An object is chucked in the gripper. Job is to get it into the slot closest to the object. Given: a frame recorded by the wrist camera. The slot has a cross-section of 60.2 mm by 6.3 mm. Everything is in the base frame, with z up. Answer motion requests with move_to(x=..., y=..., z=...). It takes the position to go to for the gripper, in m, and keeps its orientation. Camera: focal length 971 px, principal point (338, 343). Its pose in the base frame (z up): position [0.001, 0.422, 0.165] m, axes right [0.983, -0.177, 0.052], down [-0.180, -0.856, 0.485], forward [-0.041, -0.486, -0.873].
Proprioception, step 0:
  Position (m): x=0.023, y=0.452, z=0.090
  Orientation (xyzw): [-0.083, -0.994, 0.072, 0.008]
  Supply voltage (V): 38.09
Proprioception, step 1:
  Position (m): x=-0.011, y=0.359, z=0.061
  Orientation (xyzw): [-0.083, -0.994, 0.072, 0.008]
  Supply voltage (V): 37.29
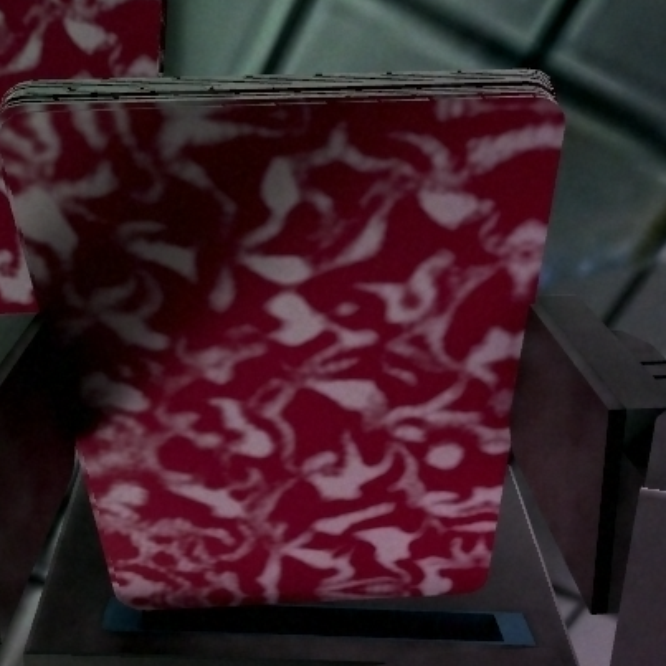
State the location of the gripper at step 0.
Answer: x=0.023, y=0.452, z=0.090
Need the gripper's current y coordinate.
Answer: 0.359 m
